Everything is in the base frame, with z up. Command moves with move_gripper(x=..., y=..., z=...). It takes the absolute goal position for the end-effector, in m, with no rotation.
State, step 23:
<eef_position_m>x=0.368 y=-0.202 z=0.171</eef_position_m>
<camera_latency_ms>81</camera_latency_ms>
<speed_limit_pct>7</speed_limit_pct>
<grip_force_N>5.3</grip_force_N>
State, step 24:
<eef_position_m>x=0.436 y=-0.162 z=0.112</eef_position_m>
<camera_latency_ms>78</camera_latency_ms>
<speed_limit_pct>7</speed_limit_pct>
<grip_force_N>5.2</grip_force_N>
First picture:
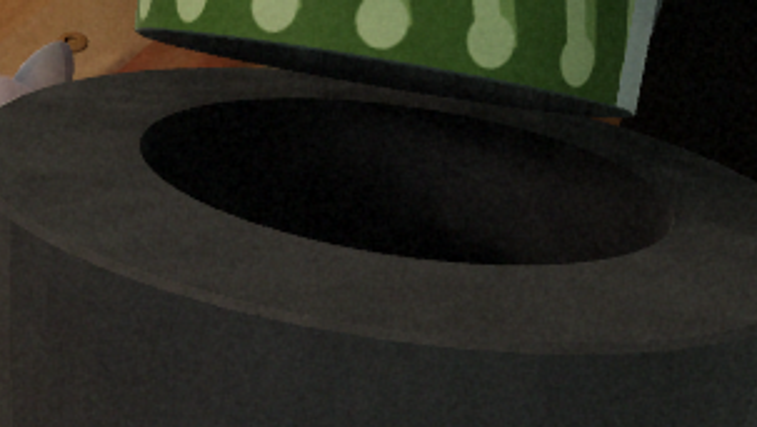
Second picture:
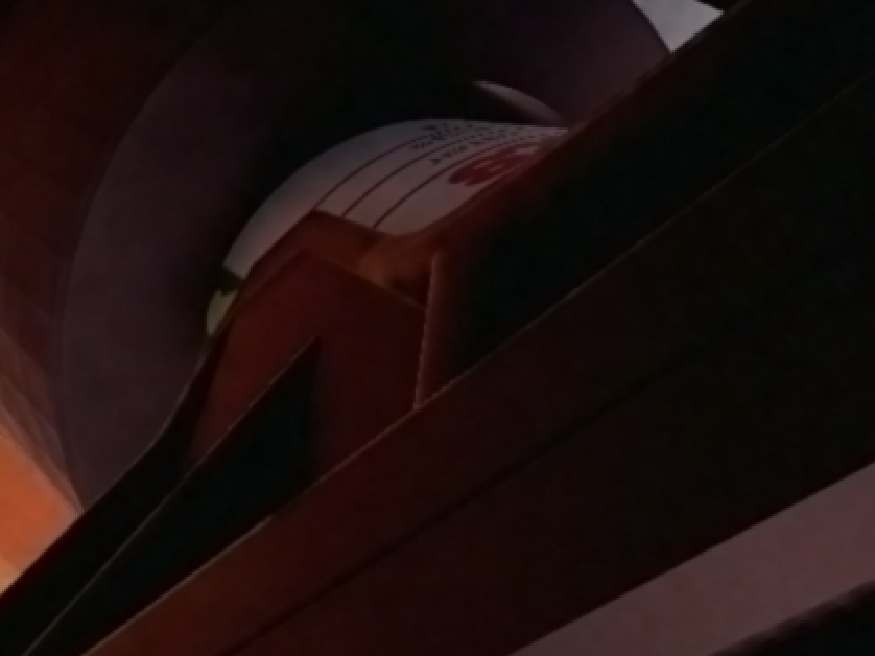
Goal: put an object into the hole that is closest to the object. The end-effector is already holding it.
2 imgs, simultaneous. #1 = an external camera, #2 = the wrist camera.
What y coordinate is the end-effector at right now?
-0.162
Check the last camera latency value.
78 ms
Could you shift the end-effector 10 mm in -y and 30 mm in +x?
move_gripper(x=0.466, y=-0.172, z=0.112)
